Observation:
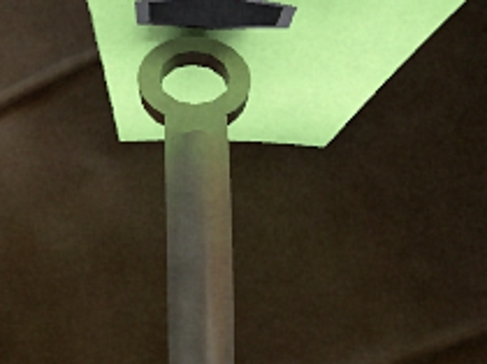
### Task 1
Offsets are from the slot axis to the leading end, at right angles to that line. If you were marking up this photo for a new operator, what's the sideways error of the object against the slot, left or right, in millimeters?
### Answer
Left, 4 mm
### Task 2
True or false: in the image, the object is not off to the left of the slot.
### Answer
False
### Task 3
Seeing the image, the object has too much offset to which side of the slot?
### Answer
The left
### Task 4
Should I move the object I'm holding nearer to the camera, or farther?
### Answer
I should move it nearer.
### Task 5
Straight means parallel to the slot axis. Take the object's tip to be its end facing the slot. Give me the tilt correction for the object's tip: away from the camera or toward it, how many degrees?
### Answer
Toward the camera, 6°
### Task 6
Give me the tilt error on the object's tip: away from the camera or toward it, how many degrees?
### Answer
Away from the camera, 6°
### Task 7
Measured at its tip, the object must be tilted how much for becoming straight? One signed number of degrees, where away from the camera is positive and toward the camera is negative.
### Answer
-6°
